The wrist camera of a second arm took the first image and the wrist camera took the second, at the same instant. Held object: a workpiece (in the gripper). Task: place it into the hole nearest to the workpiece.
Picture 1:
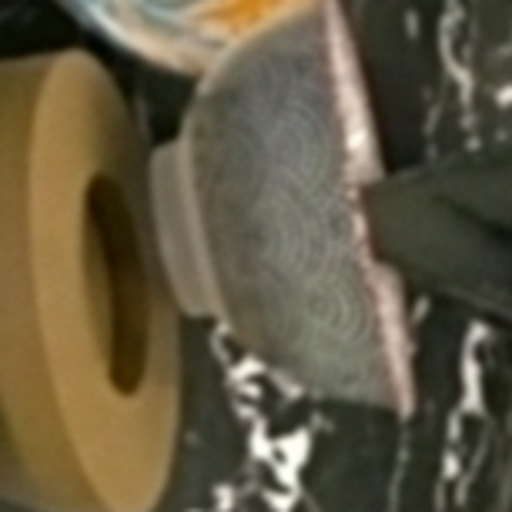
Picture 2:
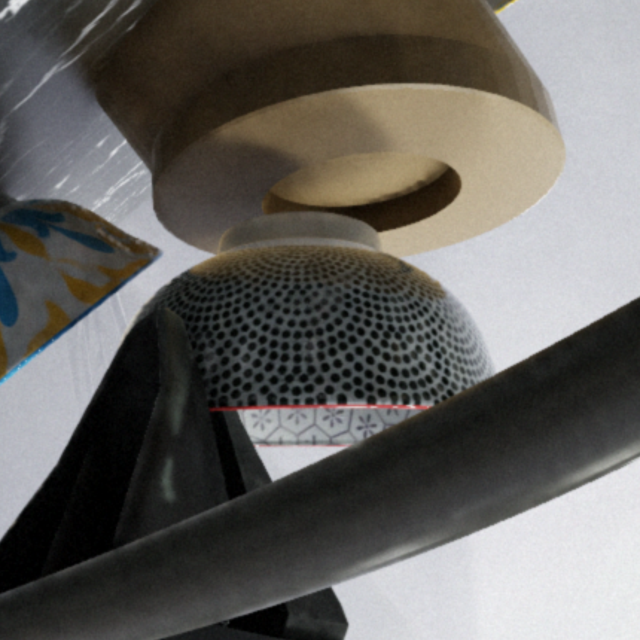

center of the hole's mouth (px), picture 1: (116, 284)
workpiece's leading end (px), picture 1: (173, 231)
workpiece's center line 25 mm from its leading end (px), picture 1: (259, 216)
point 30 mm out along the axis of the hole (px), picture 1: (221, 272)
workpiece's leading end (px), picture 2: (300, 241)
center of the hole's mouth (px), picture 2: (362, 199)
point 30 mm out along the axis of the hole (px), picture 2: (374, 289)
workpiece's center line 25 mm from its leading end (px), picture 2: (301, 321)
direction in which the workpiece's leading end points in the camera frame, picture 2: [0.01, -0.97, 0.25]
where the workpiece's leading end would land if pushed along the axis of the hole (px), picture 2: (295, 199)
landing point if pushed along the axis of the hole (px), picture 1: (127, 237)

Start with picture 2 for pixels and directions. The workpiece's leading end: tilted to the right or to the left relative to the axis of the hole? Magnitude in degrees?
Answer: 4° right

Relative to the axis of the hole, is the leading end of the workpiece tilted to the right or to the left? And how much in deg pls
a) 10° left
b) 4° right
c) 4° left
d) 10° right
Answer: b

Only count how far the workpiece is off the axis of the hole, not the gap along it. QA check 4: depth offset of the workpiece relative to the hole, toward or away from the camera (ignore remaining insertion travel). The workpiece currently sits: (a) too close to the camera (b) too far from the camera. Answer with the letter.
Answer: a

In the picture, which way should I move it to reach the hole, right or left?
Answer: right

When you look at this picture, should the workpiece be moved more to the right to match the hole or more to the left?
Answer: right

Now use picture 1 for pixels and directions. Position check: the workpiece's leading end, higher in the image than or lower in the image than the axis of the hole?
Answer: higher

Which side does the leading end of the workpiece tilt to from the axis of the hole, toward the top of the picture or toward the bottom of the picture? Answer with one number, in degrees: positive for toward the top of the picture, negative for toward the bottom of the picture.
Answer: -3

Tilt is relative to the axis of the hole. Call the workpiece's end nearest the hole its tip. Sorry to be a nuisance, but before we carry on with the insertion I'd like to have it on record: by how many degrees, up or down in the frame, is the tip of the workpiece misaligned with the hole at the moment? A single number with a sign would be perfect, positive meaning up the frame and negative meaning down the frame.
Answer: -3°
